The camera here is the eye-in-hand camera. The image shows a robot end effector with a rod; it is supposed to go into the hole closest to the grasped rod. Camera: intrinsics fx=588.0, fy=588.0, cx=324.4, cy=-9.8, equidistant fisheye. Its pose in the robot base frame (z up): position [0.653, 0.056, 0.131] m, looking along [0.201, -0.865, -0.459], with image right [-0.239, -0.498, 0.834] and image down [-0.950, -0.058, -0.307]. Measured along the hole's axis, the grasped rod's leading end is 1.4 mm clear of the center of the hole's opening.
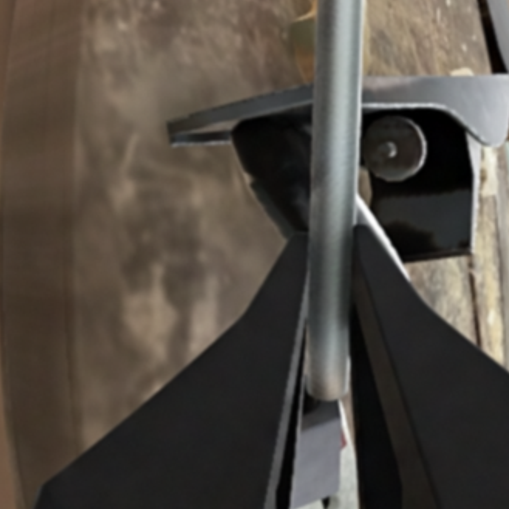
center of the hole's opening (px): x=285, y=399
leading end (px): x=326, y=391
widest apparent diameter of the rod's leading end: 41 px
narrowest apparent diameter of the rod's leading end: 22 px
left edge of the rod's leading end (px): x=306, y=391
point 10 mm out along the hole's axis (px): x=284, y=361
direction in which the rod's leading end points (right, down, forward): [-0.03, 1.00, -0.06]
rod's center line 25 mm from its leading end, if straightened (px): x=329, y=289
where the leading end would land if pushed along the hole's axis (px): x=326, y=396
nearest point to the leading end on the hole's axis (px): x=285, y=394
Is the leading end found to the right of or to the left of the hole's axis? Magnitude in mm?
8 mm right
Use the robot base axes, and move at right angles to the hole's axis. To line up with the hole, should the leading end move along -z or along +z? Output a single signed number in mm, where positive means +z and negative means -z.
-6
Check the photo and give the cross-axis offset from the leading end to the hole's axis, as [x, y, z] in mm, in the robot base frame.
[2.0, 5.4, -6.4]
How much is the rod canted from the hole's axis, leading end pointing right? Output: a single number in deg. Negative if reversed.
-1
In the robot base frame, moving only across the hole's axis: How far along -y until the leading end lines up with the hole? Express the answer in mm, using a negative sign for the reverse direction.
-5
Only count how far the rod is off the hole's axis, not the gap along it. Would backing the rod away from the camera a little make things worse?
Yes
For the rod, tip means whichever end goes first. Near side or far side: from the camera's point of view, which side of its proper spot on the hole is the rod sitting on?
Far side
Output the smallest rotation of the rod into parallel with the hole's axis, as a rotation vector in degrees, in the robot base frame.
[0, 1, 0]
